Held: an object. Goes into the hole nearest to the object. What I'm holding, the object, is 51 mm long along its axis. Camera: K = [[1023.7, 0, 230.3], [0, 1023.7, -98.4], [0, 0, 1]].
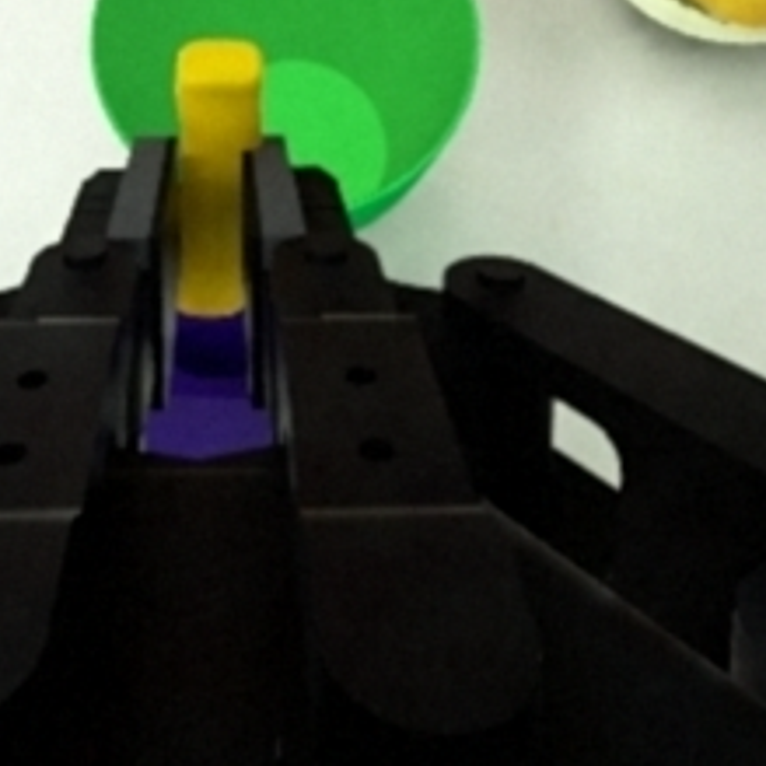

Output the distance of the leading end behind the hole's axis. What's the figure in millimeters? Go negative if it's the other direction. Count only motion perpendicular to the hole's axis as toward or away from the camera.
0
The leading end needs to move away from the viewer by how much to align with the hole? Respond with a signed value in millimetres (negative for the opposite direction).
0
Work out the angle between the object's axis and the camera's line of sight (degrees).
37
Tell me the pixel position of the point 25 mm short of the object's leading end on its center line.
(213,190)
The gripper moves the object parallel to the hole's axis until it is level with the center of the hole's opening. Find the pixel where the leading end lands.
(205,350)
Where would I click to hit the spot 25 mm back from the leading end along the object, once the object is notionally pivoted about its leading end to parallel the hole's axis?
(218,180)
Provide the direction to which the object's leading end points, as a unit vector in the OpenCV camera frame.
[-0.04, 0.85, 0.53]
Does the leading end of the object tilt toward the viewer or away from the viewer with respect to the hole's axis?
Away
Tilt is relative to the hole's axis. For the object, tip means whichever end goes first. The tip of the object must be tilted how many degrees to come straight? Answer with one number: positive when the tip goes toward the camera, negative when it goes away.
+5°
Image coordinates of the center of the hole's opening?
(214,350)
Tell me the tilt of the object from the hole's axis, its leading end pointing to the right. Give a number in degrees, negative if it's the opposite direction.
1
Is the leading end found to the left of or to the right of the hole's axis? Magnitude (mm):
2 mm left
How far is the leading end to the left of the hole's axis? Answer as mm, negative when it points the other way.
2
